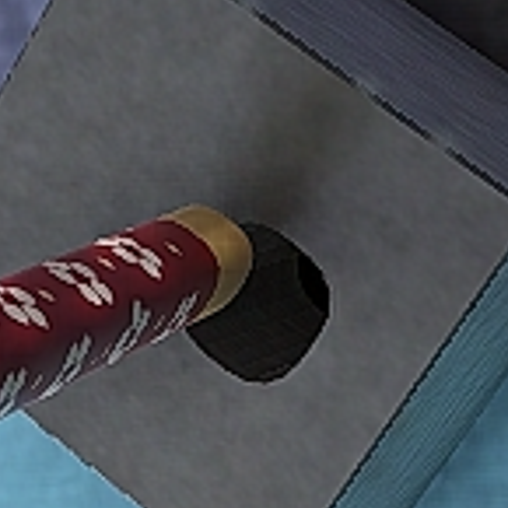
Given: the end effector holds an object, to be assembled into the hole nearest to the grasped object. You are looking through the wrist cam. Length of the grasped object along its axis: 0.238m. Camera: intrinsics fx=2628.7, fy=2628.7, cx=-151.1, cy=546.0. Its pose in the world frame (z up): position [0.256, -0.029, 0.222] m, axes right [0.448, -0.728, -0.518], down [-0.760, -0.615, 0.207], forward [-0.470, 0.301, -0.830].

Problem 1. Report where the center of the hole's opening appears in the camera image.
(253,303)
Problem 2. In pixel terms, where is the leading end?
(206,256)
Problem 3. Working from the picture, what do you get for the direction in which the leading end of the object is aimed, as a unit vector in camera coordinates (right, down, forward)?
[0.44, -0.24, 0.86]
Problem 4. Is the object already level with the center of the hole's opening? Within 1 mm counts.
No
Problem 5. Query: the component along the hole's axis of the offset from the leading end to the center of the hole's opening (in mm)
3.2 mm
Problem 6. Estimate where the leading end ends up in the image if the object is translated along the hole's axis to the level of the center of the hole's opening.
(222,251)
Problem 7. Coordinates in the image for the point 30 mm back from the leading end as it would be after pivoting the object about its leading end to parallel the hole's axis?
(27,307)
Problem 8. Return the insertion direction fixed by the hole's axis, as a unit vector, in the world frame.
[0.00, 0.00, -1.00]
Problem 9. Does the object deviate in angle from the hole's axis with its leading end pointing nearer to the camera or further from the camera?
Further
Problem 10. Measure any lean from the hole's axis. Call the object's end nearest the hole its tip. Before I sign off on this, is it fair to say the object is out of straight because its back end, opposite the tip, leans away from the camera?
No
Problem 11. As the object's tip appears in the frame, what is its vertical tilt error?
Tip tilted up
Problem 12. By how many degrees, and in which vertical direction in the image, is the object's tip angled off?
3° up
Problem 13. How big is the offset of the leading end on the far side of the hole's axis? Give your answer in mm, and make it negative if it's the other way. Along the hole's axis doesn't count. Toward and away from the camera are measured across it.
1.2
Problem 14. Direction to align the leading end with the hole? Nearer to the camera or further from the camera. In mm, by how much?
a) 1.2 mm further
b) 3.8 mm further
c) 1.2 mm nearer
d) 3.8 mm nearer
c
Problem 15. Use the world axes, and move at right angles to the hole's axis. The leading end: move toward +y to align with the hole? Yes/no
No
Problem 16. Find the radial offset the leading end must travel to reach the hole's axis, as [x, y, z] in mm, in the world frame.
[-1.8, -4.3, 0.0]
